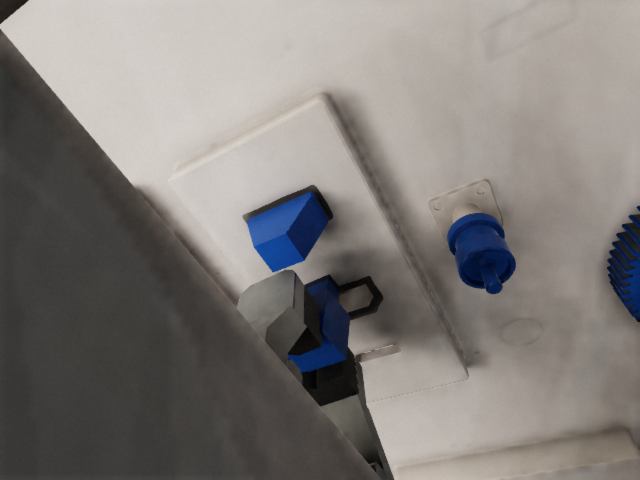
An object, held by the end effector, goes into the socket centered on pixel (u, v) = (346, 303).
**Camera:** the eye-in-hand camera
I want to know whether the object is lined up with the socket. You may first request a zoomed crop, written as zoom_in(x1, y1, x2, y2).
zoom_in(230, 220, 430, 420)
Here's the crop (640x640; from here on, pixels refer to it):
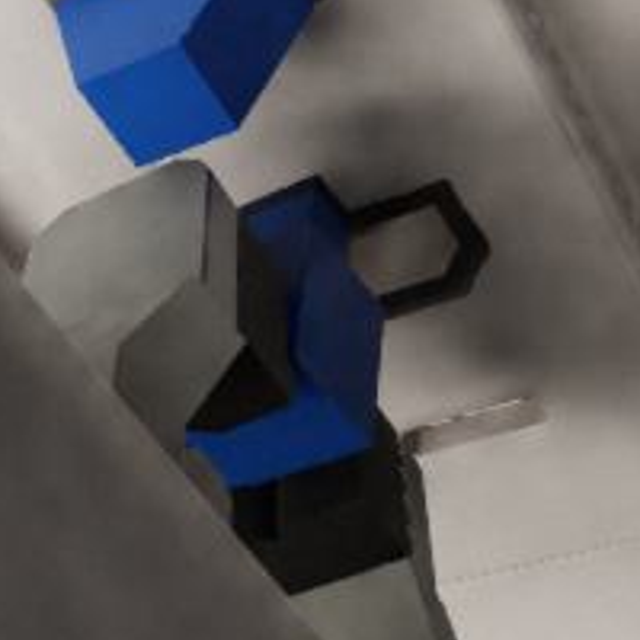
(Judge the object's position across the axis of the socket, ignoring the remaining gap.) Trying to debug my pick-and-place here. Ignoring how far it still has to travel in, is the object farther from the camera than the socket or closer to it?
Closer
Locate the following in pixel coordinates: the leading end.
x=271, y=229
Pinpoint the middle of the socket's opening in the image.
x=372, y=265
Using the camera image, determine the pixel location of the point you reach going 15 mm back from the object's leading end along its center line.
x=250, y=341
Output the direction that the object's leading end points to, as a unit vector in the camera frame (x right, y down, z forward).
[0.12, -0.59, 0.80]
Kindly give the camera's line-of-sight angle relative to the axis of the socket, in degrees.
44.1
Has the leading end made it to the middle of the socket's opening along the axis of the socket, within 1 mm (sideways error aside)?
yes
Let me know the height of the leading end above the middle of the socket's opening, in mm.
0.9
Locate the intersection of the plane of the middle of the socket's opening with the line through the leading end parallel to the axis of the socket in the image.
x=272, y=223
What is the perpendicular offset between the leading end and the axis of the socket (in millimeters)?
11.5
